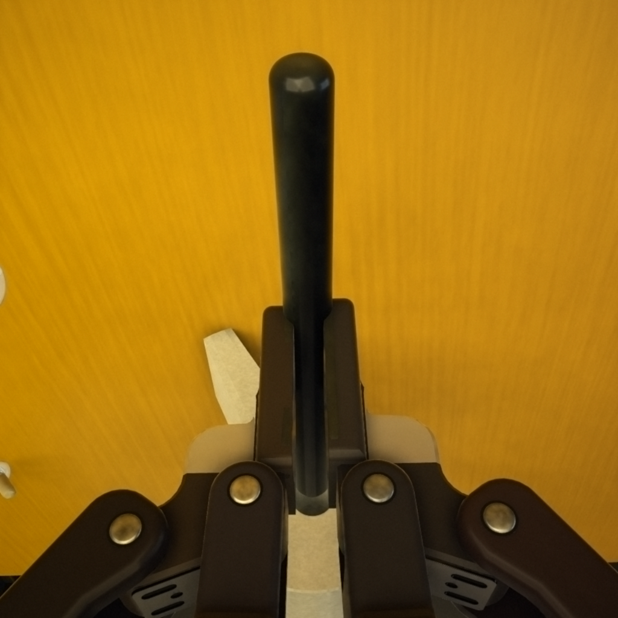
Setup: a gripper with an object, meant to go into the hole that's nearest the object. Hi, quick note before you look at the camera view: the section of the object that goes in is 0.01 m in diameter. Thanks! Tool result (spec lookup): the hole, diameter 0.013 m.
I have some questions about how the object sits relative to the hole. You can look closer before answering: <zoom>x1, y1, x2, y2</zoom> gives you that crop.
<zoom>240, 398, 460, 618</zoom>
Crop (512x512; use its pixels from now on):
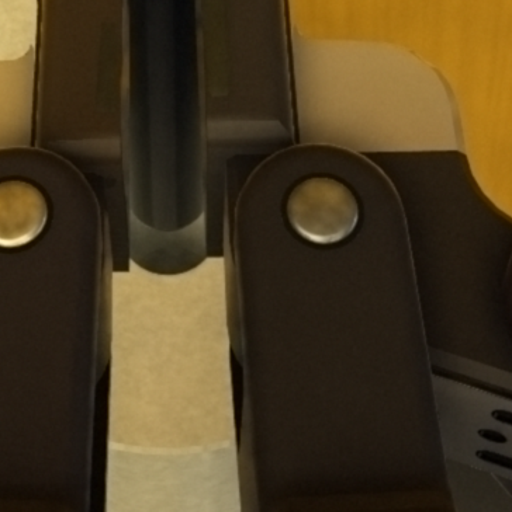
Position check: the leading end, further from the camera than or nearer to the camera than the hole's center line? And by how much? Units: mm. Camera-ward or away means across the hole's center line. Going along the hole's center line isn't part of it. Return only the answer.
9 mm nearer
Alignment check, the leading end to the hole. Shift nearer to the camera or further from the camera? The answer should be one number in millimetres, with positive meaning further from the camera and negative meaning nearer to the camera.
9
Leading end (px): [167, 202]
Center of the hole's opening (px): [168, 229]
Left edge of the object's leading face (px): [129, 204]
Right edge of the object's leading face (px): [206, 201]
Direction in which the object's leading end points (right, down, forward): [0.02, 0.69, 0.72]
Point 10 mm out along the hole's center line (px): [166, 192]
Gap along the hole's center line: 23 mm
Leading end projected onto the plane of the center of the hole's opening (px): [172, 290]
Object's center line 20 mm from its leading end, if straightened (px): [162, 112]
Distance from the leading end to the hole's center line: 9 mm
